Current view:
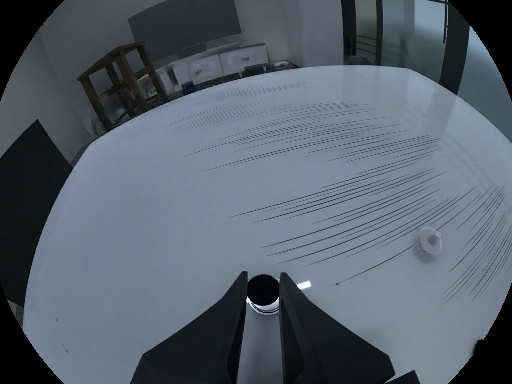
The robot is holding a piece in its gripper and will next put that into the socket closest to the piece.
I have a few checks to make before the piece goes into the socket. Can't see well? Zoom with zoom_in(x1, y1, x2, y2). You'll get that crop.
zoom_in(220, 240, 320, 340)
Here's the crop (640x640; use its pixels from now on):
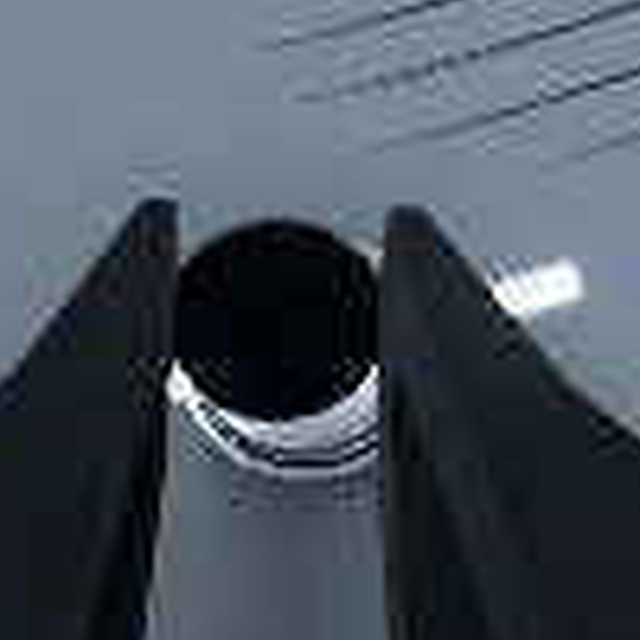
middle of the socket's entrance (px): [301, 348]
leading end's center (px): [276, 315]
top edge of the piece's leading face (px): [275, 213]
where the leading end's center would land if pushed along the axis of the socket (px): [304, 347]
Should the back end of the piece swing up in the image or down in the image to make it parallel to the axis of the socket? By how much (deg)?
Unclear from this view: probably between 42° up and 4° down. A closer look or another angle would help.
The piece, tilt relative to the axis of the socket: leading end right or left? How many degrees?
Unclear from this view: somewhere between 29° left and 17° right. A closer look or another angle would help.
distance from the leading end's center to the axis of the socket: 0 mm
